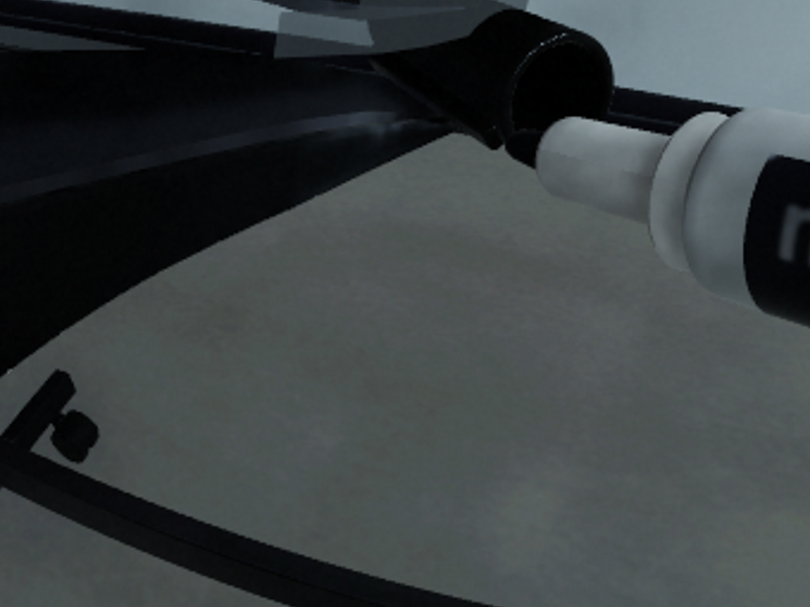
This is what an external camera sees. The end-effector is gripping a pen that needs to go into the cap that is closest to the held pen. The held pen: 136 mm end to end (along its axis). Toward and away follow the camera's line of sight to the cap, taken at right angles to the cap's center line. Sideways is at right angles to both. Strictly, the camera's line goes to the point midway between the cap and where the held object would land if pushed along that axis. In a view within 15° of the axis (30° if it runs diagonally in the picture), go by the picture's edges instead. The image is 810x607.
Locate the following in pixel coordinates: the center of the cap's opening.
[561, 99]

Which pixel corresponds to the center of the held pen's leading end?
[509, 142]

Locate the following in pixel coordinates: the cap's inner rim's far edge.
[596, 121]

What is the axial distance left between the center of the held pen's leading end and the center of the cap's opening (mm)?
2.7 mm

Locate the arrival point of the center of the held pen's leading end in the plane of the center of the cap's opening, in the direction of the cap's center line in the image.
[494, 132]

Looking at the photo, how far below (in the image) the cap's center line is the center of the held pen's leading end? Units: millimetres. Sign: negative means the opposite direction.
6.3

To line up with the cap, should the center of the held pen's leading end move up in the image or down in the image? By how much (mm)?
up, 6.3 mm

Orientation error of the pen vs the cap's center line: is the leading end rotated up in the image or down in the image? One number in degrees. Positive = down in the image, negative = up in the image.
12

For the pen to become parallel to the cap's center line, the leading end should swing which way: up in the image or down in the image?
up

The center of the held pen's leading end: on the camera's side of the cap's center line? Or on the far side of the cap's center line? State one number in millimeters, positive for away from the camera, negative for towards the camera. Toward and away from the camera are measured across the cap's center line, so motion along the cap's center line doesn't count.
-5.5

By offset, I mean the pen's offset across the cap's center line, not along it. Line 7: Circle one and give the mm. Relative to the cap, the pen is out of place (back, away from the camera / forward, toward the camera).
Forward, toward the camera, 5.5 mm
